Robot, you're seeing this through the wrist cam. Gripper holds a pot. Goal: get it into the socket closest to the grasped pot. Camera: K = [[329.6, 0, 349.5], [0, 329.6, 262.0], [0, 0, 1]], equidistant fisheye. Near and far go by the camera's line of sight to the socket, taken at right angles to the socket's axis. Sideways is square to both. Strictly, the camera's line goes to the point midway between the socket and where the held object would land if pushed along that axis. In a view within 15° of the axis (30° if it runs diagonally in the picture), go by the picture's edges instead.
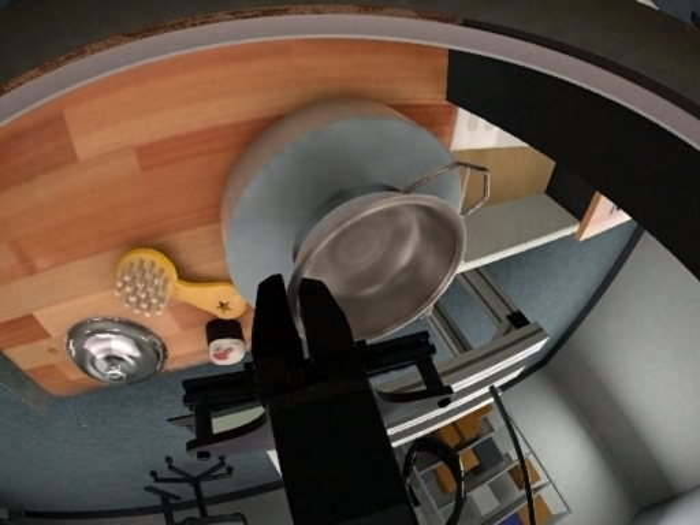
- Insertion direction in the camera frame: [-0.38, -0.65, 0.66]
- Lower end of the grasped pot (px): (358, 245)
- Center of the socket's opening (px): (357, 242)
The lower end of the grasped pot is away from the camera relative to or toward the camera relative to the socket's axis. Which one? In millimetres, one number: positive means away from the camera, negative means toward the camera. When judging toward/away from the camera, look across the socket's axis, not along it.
-11.4
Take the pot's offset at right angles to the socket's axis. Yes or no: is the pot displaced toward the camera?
Yes
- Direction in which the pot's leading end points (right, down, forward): [-0.39, -0.64, 0.66]
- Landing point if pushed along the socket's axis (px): (348, 230)
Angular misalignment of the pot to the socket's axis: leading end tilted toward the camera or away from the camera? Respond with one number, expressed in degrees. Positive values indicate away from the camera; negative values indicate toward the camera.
0
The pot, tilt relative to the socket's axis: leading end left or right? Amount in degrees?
1° left
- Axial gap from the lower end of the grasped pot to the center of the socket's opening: 13.9 mm
